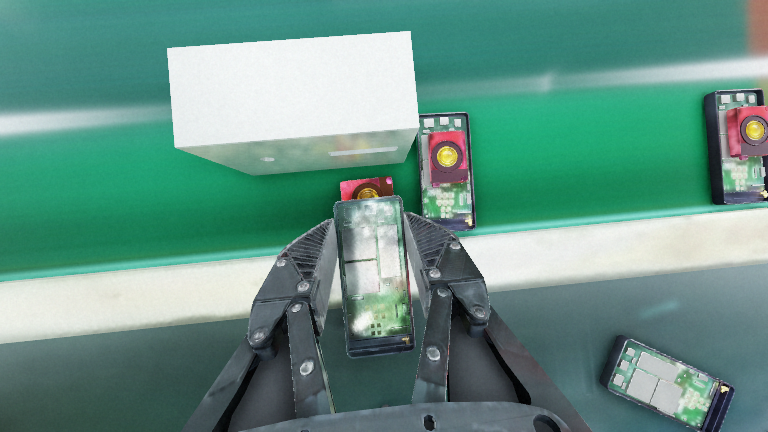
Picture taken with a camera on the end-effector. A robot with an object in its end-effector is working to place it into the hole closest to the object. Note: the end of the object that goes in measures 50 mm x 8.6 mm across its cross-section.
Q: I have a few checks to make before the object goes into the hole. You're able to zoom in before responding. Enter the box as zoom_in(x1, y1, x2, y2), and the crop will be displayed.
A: zoom_in(190, 90, 530, 430)
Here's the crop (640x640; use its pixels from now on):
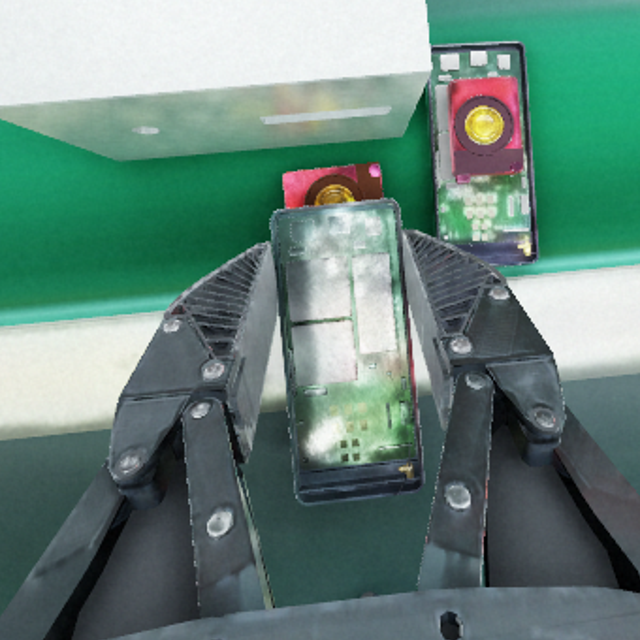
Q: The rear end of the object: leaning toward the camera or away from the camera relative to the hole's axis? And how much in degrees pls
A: 1° away
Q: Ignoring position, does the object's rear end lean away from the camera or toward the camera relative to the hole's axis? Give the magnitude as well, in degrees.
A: 1° away
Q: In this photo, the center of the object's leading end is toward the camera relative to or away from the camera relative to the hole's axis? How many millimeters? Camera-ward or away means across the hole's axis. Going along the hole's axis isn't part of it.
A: Unclear from this view: somewhere between 7.0 mm toward and 4.0 mm away. A closer look or another angle would help.
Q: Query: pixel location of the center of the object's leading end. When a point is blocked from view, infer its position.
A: (334, 204)
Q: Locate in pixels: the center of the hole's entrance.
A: (326, 115)
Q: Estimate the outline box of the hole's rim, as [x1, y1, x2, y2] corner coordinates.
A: [259, 106, 391, 124]
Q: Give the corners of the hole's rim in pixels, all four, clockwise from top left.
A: (259, 117), (391, 106), (389, 113), (264, 124)
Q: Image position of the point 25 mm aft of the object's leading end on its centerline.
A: (341, 268)
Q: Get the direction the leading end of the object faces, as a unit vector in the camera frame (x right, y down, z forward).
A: [-0.10, -0.99, 0.00]
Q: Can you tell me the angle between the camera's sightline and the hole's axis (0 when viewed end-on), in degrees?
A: 73
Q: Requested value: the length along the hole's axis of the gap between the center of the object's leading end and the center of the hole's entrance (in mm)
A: 36.0
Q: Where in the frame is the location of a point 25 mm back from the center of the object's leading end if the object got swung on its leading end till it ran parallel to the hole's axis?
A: (340, 268)
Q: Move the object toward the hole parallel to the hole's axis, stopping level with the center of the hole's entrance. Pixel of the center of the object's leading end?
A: (326, 112)
